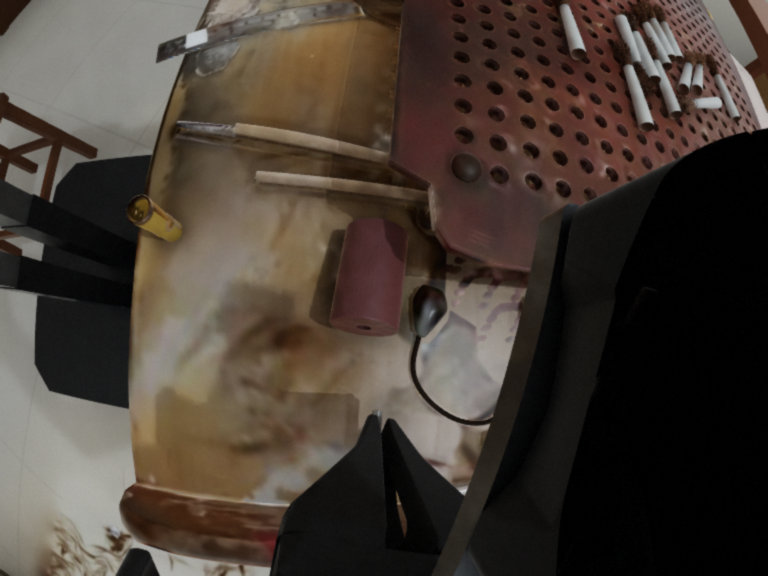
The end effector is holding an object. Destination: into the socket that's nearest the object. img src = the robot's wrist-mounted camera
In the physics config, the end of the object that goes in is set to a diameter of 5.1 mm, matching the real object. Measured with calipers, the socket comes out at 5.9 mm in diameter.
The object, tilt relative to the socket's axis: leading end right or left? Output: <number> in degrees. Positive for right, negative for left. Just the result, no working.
-2
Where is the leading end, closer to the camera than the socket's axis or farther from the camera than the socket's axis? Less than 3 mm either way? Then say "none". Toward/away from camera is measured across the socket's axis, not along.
Farther
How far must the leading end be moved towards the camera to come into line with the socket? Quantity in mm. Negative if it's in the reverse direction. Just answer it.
+7
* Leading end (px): (377,410)
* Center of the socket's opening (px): (363,327)
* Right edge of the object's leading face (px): (382,411)
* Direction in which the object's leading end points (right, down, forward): [0.09, -0.95, 0.31]
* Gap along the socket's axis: 32 mm
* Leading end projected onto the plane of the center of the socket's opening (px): (386,334)
